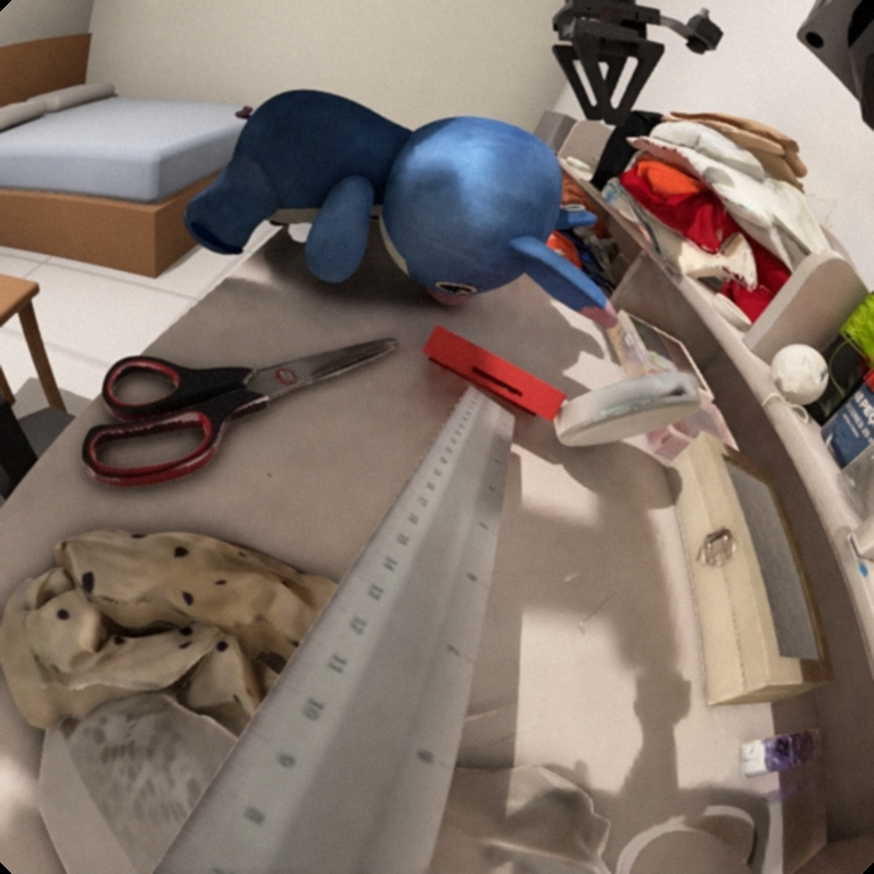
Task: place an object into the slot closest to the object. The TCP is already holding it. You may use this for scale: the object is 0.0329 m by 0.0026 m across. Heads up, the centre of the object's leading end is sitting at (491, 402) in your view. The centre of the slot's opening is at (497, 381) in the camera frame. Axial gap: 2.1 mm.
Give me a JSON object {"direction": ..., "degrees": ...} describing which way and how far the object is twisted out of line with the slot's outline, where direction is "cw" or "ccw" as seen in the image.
{"direction": "cw", "degrees": 6.9}

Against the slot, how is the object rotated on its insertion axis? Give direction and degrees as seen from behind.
Clockwise 6.9°

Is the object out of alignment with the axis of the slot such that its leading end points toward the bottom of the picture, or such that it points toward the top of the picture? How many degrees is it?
8.8° up

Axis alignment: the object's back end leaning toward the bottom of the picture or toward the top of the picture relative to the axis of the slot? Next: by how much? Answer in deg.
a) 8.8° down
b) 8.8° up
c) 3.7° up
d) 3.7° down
a

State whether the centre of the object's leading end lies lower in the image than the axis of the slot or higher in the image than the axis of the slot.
Lower
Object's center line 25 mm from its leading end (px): (487, 414)
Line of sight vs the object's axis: 15.3°
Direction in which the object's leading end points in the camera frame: [0.21, -0.33, 0.92]
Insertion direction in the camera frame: [0.08, -0.18, 0.98]
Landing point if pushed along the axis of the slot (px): (491, 401)
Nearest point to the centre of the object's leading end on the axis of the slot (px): (497, 382)
